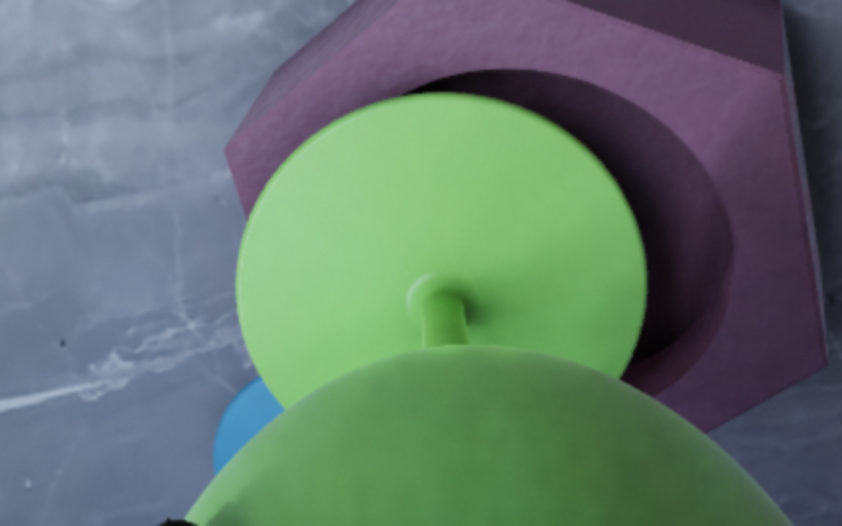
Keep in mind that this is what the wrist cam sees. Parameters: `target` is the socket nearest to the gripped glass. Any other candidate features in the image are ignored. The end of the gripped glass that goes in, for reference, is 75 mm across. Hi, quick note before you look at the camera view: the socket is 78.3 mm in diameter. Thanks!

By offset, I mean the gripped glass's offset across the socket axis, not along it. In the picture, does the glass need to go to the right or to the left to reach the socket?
It needs to go to the right.
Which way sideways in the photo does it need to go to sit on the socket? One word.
right
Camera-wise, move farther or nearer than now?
Nearer
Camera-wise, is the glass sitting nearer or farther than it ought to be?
farther
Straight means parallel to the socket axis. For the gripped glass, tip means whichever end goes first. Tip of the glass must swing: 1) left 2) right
2
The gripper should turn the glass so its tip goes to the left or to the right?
So the tip goes to the right.
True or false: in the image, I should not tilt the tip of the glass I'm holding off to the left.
True
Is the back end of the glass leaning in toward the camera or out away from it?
toward
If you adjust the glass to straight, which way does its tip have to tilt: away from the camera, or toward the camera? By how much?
Toward the camera, 14 degrees
